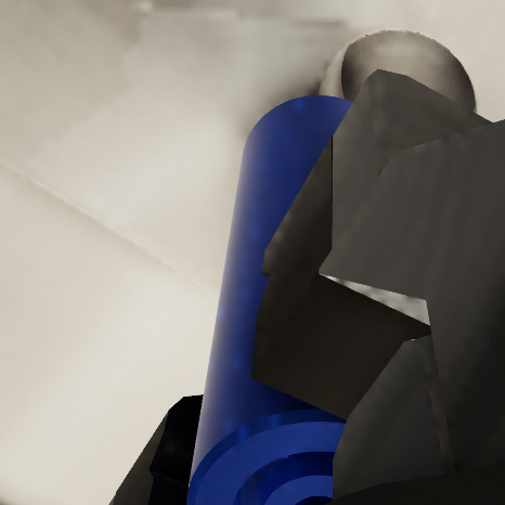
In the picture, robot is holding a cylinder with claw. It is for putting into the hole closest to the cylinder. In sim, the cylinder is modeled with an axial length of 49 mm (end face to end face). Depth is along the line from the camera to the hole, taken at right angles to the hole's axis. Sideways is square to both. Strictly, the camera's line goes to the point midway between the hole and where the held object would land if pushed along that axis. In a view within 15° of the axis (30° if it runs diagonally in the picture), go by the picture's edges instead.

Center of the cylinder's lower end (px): (318, 165)
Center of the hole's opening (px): (395, 110)
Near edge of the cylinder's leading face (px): (353, 101)
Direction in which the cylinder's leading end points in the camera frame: [-0.02, -0.50, 0.86]
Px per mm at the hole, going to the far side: 9.1
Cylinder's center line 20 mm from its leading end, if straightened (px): (272, 239)
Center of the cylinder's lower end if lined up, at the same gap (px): (389, 123)
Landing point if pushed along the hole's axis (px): (327, 151)
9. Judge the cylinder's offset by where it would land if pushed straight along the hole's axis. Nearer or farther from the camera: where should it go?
nearer
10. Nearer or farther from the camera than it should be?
farther
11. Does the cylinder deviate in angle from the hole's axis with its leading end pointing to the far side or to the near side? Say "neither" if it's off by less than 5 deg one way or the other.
neither
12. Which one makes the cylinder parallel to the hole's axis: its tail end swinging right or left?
Left
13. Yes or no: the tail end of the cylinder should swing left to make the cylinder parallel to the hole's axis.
Yes
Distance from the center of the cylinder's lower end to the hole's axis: 0.0090 m
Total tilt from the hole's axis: 13 deg
